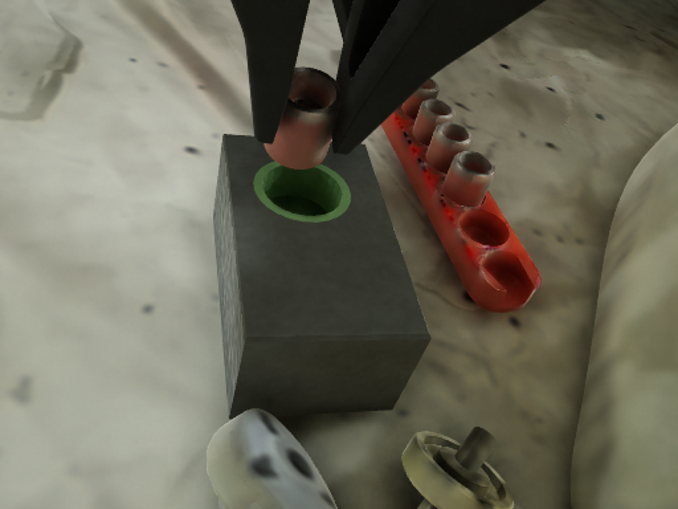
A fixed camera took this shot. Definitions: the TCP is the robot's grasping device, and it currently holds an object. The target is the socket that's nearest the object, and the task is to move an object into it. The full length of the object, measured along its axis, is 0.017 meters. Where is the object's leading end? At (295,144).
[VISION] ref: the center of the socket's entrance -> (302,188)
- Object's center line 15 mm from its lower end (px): (309,95)
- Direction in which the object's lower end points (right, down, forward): [-0.24, 0.51, 0.83]
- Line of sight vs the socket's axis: 51°
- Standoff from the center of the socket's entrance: 10.3 mm
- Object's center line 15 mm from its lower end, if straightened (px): (308,85)
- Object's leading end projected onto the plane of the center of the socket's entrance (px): (287,180)
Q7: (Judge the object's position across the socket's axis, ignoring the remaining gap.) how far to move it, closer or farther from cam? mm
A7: closer, 1.5 mm
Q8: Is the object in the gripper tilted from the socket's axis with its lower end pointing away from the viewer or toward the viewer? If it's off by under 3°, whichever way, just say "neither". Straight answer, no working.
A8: Away
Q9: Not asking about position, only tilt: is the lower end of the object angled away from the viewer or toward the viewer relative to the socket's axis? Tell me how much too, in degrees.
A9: Away, 12°
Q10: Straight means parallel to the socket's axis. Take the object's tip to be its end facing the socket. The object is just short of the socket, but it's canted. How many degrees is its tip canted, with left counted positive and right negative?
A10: +3°
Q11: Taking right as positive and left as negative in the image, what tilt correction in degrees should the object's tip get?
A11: 3°
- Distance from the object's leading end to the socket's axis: 4.1 mm
